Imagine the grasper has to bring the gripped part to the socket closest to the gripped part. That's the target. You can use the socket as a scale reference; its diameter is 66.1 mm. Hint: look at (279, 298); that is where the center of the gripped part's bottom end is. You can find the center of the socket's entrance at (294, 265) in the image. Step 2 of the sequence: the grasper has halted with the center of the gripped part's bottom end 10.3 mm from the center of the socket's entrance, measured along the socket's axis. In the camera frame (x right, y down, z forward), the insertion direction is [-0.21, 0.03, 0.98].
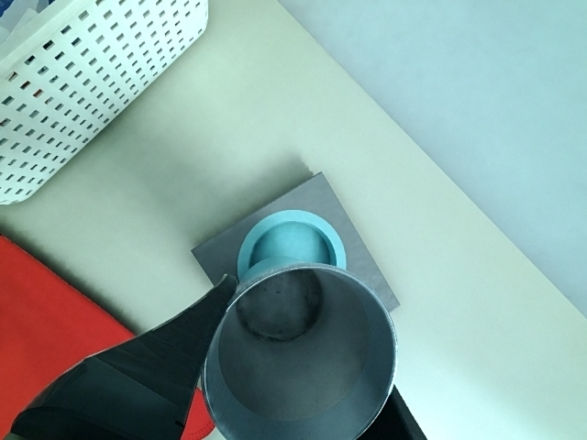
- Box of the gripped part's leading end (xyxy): [237, 257, 320, 340]
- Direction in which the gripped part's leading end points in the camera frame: [-0.18, -0.02, 0.98]
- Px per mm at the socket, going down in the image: 1.4
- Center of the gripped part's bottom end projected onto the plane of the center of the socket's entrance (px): (277, 295)

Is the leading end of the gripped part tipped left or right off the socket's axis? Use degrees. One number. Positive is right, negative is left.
1.4

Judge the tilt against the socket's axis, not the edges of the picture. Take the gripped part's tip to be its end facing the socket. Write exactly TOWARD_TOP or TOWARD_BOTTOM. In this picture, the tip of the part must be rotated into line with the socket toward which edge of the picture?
TOWARD_BOTTOM

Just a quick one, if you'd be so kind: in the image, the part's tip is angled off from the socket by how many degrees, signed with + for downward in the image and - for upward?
-2.8°

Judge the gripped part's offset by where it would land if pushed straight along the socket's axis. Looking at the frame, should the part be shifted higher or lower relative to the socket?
Higher

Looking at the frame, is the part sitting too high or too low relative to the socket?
Too low
